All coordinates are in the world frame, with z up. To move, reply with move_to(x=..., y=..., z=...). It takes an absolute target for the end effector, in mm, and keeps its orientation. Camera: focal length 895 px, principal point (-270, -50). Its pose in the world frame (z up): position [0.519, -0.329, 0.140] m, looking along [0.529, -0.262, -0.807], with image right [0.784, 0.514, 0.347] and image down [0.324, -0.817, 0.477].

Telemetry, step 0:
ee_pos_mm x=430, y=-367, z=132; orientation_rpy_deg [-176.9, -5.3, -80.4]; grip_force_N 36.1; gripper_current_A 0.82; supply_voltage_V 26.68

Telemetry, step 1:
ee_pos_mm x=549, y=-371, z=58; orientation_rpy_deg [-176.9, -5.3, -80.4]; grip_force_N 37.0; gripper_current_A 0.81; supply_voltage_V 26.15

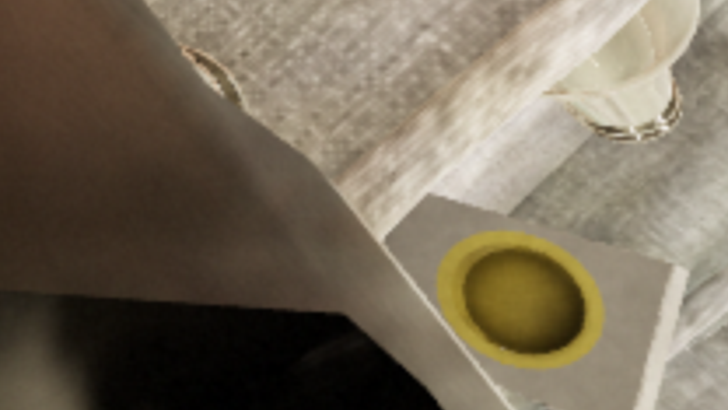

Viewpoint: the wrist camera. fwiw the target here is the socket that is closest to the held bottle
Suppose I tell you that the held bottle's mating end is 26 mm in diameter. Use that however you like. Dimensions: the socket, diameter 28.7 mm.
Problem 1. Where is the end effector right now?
x=549, y=-371, z=58
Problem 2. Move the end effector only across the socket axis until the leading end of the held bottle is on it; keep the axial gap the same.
move_to(x=549, y=-378, z=60)
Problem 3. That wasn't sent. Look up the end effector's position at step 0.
x=430, y=-367, z=132
